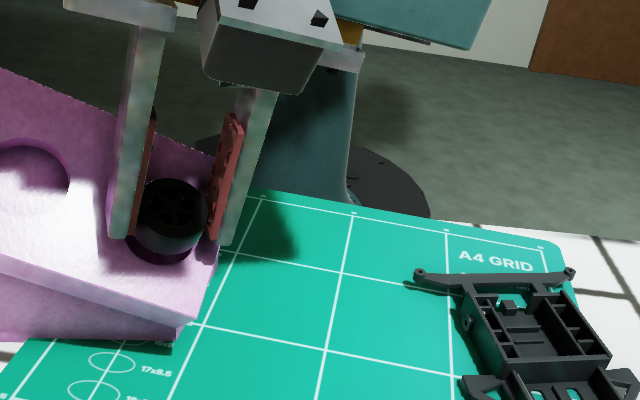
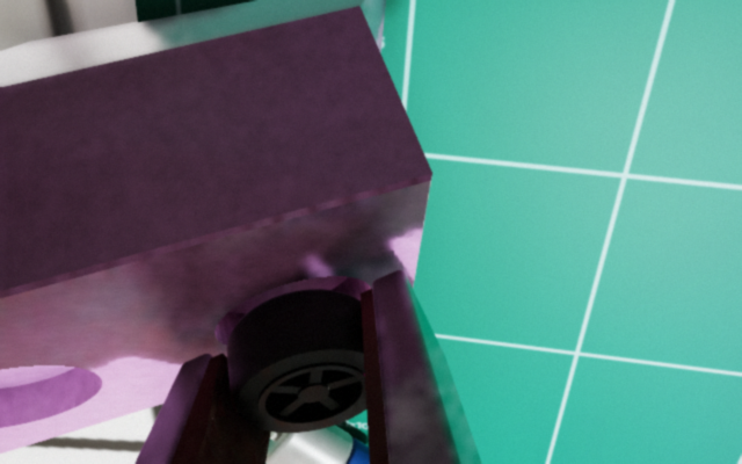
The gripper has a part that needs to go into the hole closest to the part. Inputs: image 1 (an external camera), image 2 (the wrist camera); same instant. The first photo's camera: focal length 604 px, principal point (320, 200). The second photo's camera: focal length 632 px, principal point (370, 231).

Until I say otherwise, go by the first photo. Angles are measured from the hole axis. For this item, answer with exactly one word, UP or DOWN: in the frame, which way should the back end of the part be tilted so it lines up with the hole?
DOWN
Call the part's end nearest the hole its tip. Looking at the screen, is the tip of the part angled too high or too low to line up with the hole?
Too low
